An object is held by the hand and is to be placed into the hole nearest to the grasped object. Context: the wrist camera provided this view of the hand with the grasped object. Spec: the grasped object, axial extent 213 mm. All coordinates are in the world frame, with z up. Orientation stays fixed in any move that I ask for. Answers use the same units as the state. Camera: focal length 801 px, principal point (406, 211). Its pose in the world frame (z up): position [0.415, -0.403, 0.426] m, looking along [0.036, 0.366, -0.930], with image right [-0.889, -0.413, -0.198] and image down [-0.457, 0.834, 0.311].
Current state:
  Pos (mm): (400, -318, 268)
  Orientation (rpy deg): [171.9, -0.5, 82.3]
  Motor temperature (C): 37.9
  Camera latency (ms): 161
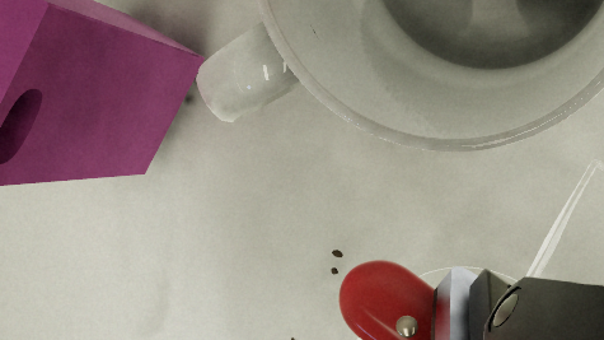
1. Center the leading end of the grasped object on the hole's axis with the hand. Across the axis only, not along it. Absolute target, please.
(400, -310, 269)
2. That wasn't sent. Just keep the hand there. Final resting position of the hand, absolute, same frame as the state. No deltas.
(400, -318, 268)
